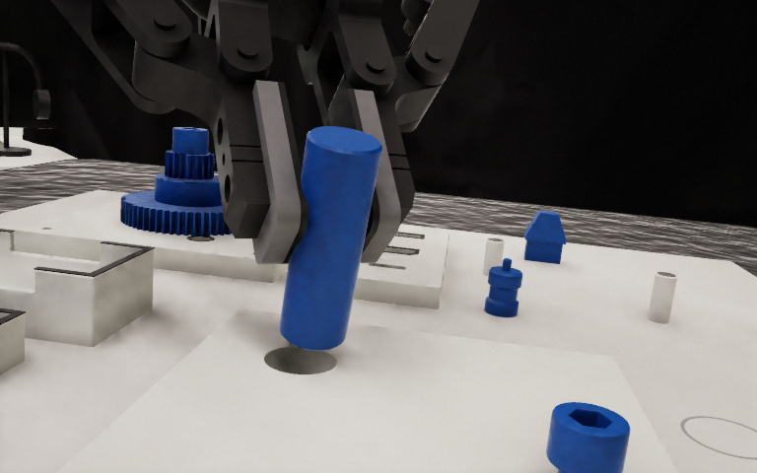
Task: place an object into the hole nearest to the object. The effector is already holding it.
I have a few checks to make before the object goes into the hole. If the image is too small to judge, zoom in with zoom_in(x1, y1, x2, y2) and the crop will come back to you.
zoom_in(90, 30, 500, 440)
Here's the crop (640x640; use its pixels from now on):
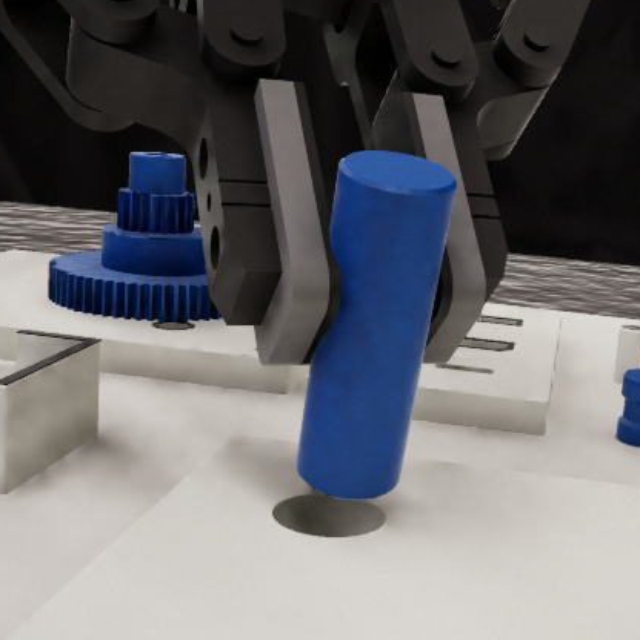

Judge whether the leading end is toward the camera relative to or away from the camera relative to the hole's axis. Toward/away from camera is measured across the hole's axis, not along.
Away

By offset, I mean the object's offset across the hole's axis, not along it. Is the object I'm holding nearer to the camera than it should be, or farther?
It's farther than it should be.

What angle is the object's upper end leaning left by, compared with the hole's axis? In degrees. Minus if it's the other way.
-4

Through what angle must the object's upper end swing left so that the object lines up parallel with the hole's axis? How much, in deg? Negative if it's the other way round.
4

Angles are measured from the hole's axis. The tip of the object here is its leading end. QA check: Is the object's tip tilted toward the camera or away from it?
The tip is tilted 14° away from the camera.
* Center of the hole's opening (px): [329, 513]
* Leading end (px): [347, 471]
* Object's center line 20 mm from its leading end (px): [367, 356]
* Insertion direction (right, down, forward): [-0.09, 0.98, 0.20]
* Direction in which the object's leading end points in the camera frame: [-0.18, 0.89, 0.42]
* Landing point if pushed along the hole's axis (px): [345, 508]
